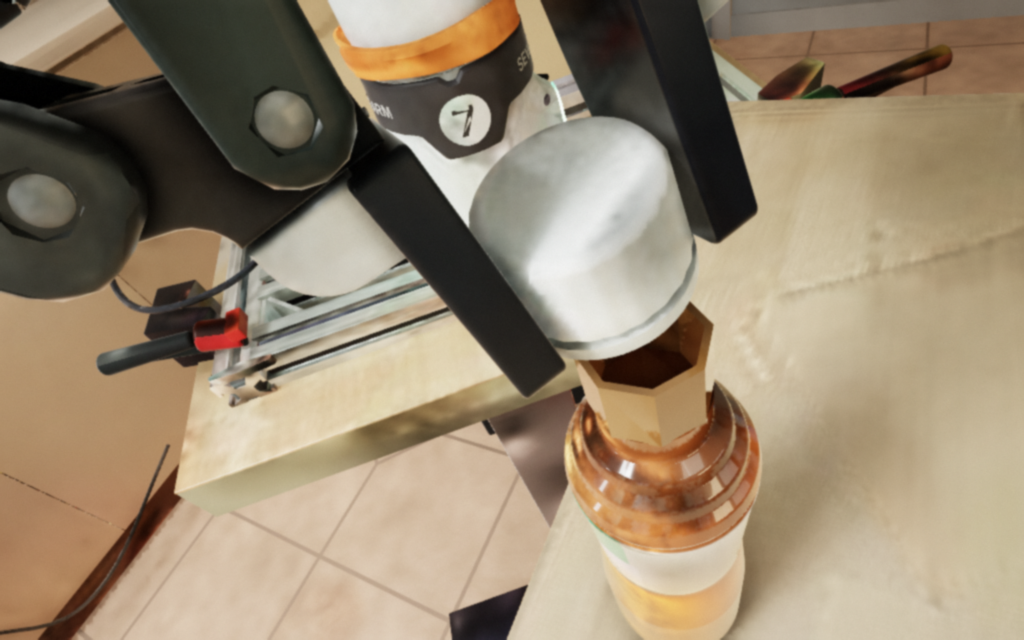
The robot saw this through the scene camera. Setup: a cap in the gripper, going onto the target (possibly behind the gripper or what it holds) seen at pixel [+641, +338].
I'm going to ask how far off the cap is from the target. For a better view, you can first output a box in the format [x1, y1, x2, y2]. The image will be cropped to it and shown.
[390, 90, 780, 480]
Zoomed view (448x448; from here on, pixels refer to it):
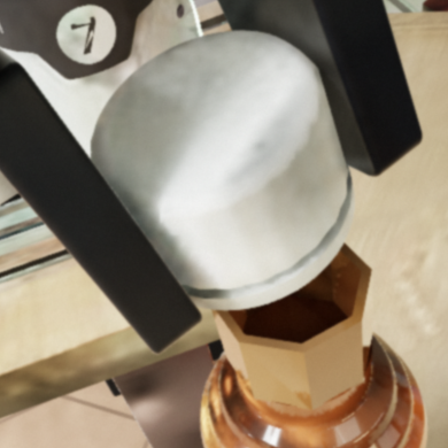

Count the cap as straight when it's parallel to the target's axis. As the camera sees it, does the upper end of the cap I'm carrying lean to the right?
No

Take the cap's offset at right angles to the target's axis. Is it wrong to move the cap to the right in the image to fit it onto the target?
No

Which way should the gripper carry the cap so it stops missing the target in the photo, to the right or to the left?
It should carry it to the right.

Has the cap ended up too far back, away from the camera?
Yes

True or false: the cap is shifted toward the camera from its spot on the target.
False

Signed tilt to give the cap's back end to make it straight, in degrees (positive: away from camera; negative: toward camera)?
+7°

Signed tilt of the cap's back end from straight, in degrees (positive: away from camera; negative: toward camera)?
-7°

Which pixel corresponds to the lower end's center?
(241, 214)

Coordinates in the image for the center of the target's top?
(288, 285)

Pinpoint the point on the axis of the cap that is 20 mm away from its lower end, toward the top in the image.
(194, 111)

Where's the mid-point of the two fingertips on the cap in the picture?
(249, 218)

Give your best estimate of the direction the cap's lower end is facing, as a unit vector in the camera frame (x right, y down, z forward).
[0.39, 0.52, 0.77]

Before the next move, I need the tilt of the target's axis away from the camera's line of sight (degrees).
39°

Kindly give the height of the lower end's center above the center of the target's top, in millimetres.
15 mm

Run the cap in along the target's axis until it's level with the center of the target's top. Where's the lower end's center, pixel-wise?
(256, 284)

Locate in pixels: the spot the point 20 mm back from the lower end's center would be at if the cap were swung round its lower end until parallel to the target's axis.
(214, 91)
